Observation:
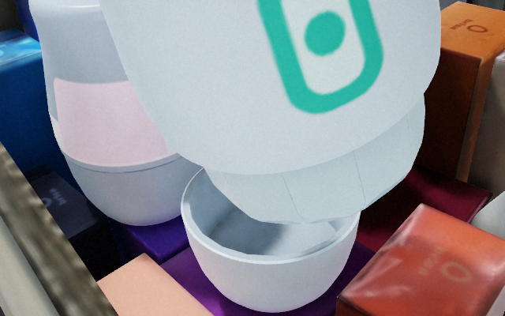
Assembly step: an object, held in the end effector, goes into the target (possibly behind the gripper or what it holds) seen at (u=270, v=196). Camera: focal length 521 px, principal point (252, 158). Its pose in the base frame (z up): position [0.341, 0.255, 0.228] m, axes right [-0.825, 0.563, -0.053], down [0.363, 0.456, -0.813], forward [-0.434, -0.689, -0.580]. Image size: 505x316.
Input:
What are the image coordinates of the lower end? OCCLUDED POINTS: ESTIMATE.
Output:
(312, 138)
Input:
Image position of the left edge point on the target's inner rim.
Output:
(189, 197)
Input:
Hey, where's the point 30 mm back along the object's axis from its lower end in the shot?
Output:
(274, 23)
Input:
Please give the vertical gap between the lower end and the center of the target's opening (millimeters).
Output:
36.7 mm
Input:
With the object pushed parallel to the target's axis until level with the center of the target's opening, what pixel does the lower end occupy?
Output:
(310, 257)
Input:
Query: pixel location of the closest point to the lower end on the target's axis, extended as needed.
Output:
(265, 85)
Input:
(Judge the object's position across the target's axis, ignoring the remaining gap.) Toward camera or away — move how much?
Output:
24.9 mm away from the camera.
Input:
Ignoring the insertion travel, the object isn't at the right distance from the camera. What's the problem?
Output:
It's too close to the camera.
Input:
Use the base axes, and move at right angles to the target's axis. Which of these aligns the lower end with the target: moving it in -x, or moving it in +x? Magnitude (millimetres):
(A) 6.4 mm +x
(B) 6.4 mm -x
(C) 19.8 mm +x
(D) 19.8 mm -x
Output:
B
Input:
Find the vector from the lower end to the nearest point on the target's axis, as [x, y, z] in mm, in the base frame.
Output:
[-6.4, -26.3, 0.0]
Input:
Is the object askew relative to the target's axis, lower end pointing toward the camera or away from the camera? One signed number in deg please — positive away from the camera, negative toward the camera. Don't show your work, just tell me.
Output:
+12.2
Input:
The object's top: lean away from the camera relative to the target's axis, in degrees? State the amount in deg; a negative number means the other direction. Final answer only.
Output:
-12.2
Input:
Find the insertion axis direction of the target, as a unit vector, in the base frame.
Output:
[0.00, 0.00, -1.00]
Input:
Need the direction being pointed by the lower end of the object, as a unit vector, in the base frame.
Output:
[-0.32, -0.02, -0.95]
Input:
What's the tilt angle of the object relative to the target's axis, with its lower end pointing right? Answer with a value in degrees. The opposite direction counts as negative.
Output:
+13.9
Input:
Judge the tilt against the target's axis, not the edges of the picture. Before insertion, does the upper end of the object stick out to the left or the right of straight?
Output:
left
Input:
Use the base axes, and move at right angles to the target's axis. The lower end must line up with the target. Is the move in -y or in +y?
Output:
-y
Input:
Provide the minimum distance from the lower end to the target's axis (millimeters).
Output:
27.1 mm
